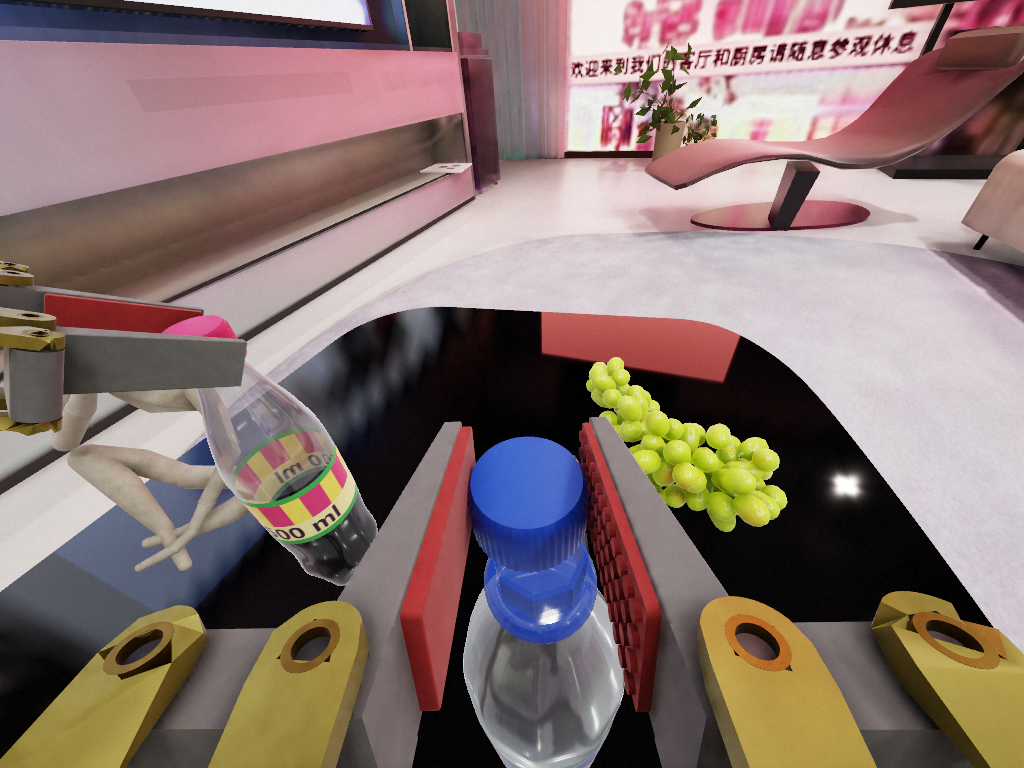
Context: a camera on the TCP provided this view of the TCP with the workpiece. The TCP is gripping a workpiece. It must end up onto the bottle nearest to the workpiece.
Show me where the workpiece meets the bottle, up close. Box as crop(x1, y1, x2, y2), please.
crop(420, 430, 680, 690)
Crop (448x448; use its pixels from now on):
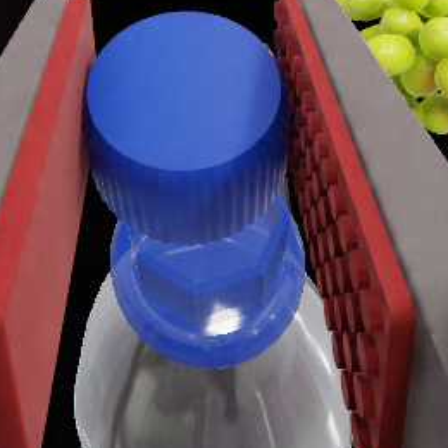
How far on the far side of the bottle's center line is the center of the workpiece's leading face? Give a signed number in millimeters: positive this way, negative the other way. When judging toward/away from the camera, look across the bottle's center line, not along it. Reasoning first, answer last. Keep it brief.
Lower end at (188,146), bottle at (204,204)
Gap along the axis ≈ 3.2 mm
Pushed straight on, it lands at (188,157)
Its miss has a component of 47.4 px away from the camera
Scale that way ≈ 6.16 px/mm
Offset = 47.4 / 6.16 = 7.7 mm
Answer: 7.7
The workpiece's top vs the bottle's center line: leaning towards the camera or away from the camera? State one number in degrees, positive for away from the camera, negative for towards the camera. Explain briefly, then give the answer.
If it were straight, the workpiece would be seen about 31° from end-on
It's seen about 33° from end-on
Its top leans 33 - 31 = 2° away from the camera, so its lower end points towards the camera
Answer: 2
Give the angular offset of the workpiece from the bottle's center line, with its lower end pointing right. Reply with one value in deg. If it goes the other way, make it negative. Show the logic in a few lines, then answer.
Lower end at (188,146)
10 mm back along its center line: (184,107)
If it were straight, that would be at (185,109)
The difference has a component of 0.6 px left
At about 6.87 px/mm, that's 0.6 / 6.87 = 0.1 mm
Its top leans asin(0.1 / 10) = 1° that way, so its lower end points right
Answer: 1
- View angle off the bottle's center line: 27°
